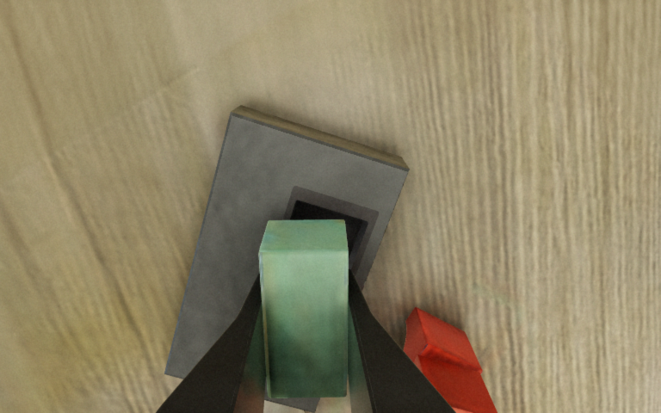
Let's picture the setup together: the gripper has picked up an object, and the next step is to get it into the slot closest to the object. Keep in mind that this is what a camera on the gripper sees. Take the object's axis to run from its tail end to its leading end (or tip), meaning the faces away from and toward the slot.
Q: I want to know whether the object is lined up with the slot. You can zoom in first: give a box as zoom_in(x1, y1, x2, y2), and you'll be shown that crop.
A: zoom_in(160, 103, 470, 413)
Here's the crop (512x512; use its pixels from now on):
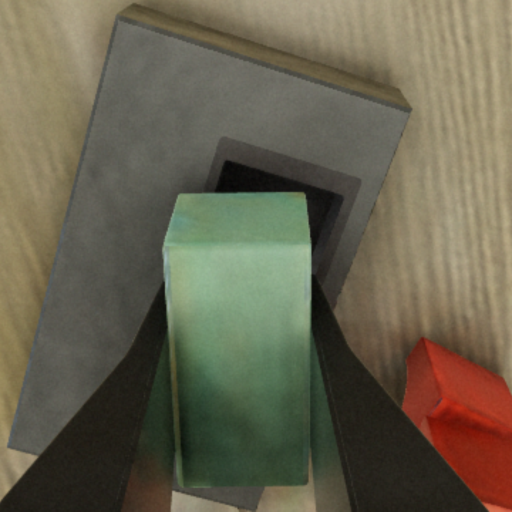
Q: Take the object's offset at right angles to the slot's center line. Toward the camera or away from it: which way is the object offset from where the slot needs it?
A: Away
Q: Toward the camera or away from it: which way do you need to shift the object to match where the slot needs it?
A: Toward
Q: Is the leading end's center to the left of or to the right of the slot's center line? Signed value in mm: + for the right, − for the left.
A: -0.4
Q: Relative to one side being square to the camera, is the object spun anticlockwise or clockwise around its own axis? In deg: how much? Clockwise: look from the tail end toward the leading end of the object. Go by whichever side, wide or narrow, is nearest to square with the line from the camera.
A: 4.7° anticlockwise
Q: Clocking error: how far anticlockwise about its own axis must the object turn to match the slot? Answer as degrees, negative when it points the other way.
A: -18.4
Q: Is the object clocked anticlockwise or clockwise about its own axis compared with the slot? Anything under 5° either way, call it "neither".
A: Anticlockwise
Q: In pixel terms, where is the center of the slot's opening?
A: x=248, y=285
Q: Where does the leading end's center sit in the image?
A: x=244, y=306
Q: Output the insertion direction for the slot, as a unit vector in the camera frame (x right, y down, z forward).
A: [0.00, -0.32, 0.95]
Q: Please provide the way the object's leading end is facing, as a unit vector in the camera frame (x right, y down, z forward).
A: [-0.01, -0.33, 0.94]
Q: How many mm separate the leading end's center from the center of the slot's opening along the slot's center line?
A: 9.0 mm
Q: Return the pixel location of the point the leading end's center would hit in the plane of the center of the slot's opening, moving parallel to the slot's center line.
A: x=246, y=289
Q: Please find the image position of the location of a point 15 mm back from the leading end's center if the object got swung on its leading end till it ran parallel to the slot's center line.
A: x=241, y=339
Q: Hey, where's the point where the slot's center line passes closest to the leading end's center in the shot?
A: x=246, y=302
